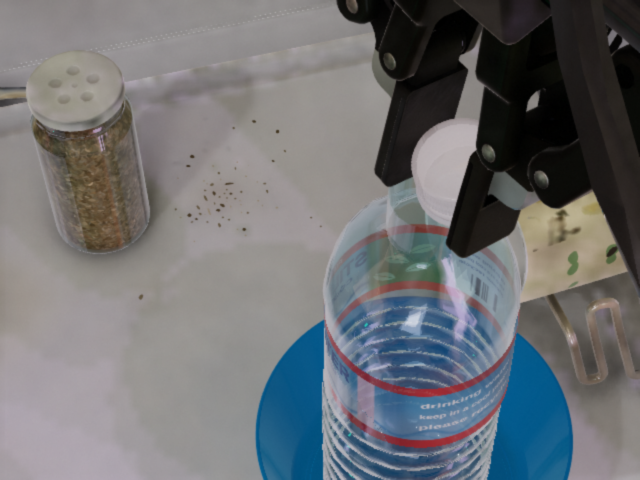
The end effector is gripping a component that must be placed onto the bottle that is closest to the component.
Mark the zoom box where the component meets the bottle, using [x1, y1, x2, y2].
[310, 40, 600, 330]
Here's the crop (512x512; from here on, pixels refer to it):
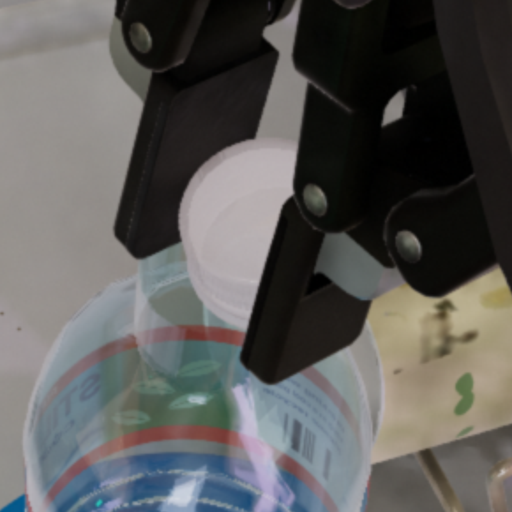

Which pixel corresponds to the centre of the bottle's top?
[211, 273]

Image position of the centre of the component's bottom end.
[274, 252]

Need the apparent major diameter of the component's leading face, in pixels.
178

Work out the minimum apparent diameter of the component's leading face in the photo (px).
155

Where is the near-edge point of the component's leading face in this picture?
[271, 332]

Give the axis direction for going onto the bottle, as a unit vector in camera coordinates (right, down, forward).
[0.02, 0.58, 0.82]

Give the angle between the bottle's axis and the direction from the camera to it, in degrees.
37

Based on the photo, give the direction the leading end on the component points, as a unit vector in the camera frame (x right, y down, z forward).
[0.22, 0.42, 0.88]

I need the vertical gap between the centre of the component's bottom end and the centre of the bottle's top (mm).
14.1

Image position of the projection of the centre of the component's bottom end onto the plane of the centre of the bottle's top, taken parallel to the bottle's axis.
[269, 304]

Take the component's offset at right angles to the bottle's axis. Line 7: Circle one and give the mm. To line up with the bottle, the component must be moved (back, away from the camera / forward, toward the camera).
Back, away from the camera, 5.4 mm

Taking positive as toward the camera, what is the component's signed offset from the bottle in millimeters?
+5.4 mm

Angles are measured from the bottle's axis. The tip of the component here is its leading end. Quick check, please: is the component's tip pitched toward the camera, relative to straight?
No

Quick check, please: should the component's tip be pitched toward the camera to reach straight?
Yes

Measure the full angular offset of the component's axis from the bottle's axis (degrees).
15
